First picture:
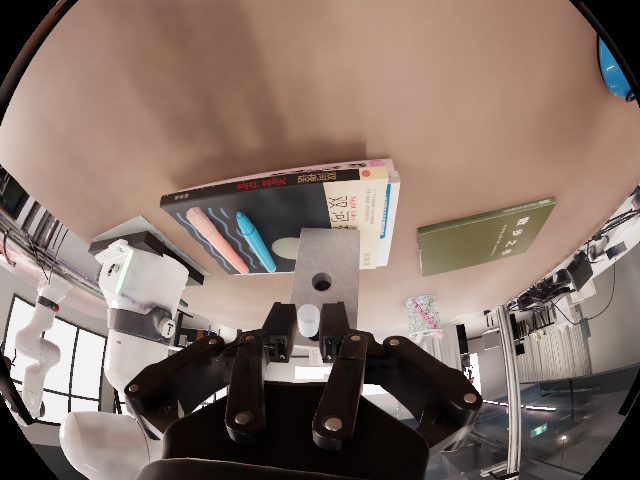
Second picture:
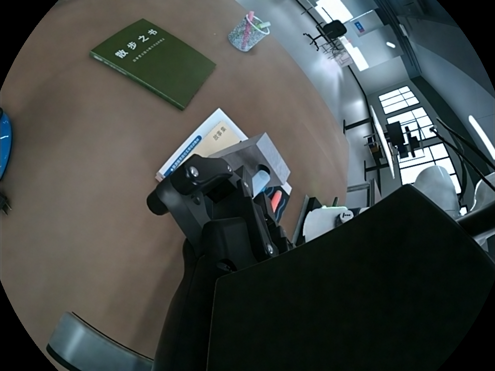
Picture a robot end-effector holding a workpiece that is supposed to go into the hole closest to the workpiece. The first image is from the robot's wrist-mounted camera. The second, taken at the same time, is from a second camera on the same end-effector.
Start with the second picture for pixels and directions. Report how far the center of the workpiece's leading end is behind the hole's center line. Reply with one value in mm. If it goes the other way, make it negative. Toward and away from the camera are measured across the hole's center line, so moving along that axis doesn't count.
+5
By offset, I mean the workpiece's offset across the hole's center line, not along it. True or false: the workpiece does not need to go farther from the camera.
True
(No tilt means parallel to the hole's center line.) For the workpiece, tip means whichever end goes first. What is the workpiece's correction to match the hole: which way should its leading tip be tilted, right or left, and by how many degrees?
Left, 9 degrees
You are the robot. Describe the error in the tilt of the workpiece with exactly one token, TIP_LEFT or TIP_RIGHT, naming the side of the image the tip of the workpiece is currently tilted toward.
TIP_RIGHT
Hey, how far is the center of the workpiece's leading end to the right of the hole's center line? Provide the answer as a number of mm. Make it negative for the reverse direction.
+4
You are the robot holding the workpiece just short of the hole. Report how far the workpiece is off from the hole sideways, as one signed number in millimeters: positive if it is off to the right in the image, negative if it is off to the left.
+4 mm
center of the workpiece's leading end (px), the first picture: (308, 328)
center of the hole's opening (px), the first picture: (316, 330)
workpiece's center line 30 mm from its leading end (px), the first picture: (308, 315)
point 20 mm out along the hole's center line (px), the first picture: (313, 326)
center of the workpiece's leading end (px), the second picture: (264, 175)
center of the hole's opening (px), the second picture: (262, 170)
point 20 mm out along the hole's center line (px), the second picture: (254, 182)
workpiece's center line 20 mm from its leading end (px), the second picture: (253, 187)
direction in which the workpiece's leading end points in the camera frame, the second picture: [0.61, -0.62, 0.50]
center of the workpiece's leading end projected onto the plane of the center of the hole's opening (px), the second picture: (264, 174)
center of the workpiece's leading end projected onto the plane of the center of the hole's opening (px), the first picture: (308, 328)
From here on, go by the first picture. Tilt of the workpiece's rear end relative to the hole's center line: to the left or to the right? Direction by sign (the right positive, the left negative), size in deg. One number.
+7
